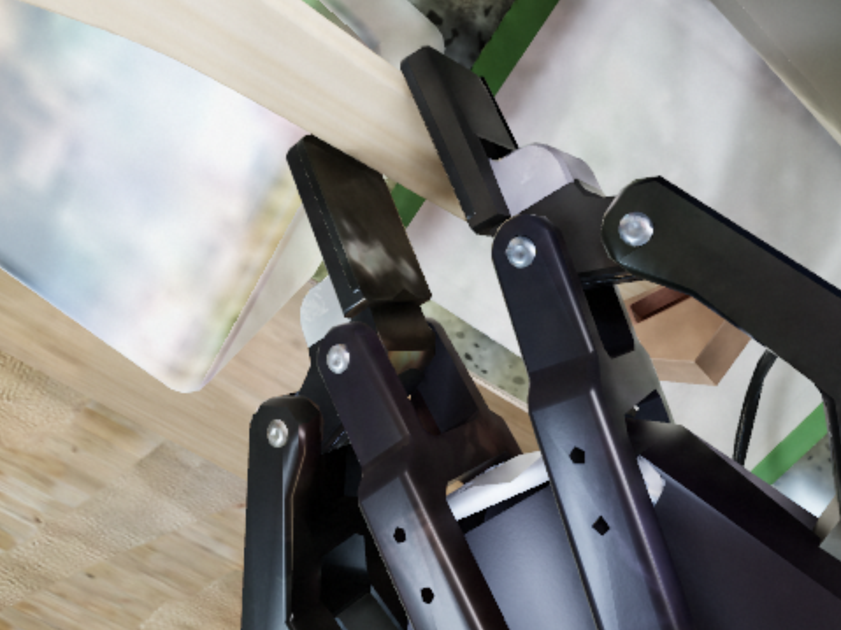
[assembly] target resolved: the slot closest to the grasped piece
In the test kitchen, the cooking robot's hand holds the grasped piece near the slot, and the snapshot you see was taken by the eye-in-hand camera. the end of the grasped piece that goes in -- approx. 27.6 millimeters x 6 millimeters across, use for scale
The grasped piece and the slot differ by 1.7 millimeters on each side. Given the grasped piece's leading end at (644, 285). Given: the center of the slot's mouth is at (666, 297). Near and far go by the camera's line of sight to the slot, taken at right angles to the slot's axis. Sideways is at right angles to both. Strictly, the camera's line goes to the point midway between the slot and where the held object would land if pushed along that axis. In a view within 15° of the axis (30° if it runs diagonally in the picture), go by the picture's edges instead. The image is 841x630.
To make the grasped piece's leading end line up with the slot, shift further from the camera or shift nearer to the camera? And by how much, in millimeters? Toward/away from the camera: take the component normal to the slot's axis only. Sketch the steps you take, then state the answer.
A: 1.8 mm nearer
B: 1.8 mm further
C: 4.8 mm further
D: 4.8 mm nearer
Leading end at (644, 285), slot at (666, 297)
Gap along the axis ≈ 9.4 mm
Pushed straight in, it lands at (653, 295)
Its miss has a component of 10.1 px further from the camera
Scale that way ≈ 2.09 px/mm
Offset = 10.1 / 2.09 = 4.8 mm
=> D

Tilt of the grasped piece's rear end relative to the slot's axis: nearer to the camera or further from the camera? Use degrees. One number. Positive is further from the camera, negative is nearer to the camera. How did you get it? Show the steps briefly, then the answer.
Leading end at (644, 285)
50 mm back along its center line: (589, 250)
If it were straight, that would be at (586, 219)
The difference has a component of 22.5 px nearer to the camera
At about 2.17 px/mm, that's 22.5 / 2.17 = 10.4 mm
Its rear end leans asin(10.4 / 50) = 12° that way, so its leading end points further from the camera
=> -12

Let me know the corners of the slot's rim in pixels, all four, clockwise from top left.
(629, 305), (696, 271), (705, 289), (636, 324)

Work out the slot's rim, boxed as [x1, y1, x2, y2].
[629, 271, 705, 324]

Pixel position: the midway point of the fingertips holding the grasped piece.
(383, 110)

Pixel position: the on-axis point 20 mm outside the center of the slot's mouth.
(647, 274)

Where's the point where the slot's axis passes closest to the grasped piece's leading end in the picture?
(657, 287)
